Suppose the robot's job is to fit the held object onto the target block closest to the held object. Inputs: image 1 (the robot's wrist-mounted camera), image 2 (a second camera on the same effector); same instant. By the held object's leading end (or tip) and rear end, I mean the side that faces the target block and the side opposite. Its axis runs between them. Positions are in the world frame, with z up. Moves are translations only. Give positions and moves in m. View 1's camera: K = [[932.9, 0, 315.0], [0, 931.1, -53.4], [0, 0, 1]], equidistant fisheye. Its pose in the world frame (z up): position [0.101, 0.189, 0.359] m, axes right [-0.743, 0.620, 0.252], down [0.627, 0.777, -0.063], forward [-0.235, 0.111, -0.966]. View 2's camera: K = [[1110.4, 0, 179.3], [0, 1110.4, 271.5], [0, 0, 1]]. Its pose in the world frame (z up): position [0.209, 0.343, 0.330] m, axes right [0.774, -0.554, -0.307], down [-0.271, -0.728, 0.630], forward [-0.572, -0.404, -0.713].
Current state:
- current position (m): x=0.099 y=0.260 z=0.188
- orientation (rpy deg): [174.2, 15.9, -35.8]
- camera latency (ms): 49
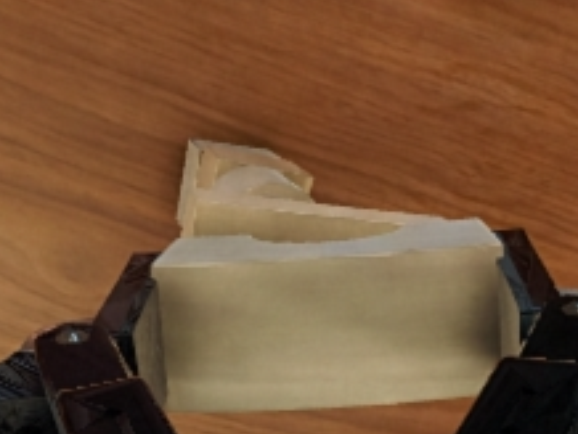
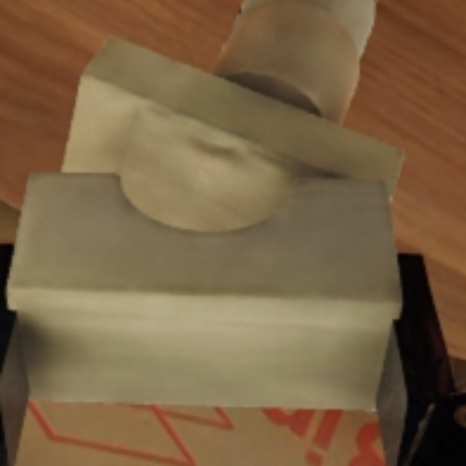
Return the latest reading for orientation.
[174.2, 15.9, -35.8]

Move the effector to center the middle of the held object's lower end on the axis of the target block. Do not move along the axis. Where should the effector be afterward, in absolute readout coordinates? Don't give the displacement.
x=0.098 y=0.261 z=0.188

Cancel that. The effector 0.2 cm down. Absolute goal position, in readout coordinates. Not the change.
x=0.099 y=0.260 z=0.186
